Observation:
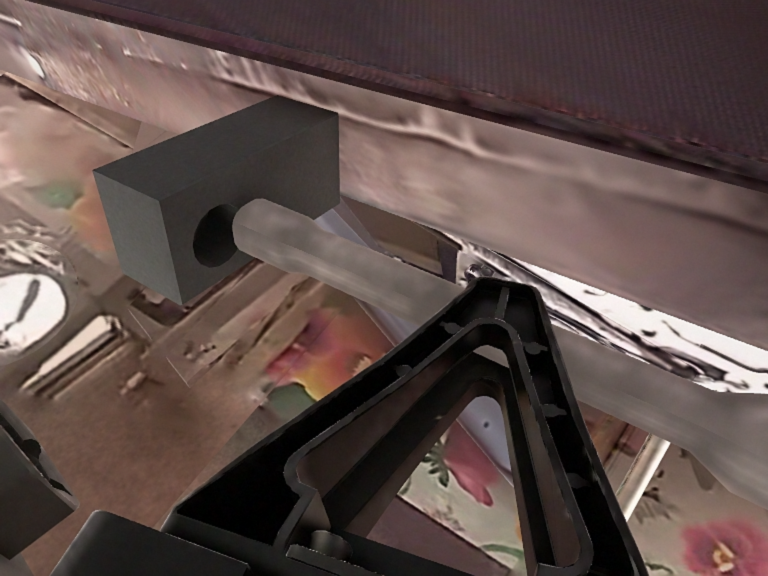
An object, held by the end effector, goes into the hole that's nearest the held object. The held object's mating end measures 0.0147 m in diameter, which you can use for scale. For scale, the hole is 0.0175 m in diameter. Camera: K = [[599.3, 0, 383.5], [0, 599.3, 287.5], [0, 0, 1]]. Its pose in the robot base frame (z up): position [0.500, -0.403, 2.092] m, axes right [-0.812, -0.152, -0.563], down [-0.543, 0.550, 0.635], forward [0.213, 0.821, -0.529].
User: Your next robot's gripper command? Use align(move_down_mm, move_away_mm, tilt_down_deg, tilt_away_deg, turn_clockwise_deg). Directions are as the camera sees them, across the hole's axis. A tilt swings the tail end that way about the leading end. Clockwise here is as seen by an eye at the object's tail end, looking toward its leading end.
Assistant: align(6.3, -2.0, 0, 0, 0)
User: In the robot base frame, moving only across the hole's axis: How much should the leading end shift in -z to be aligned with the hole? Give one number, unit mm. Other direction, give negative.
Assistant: -6.3
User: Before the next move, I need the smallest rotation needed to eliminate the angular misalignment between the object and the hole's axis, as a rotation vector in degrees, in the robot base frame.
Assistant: [0, 0, 0]
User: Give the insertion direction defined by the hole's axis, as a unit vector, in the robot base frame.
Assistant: [0.96, 0.28, 0.00]
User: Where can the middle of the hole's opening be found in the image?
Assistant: [219, 236]
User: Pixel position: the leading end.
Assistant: [246, 222]
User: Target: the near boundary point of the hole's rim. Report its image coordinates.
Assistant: [196, 226]
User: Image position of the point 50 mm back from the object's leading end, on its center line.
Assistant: [405, 292]
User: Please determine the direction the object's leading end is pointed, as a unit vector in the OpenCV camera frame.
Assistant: [-0.82, -0.36, 0.43]
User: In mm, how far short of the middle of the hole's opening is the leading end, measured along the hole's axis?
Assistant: 4.4 mm
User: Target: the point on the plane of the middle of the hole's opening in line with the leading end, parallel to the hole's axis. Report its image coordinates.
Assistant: [234, 216]
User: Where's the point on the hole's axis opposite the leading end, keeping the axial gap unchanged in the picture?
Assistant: [231, 241]
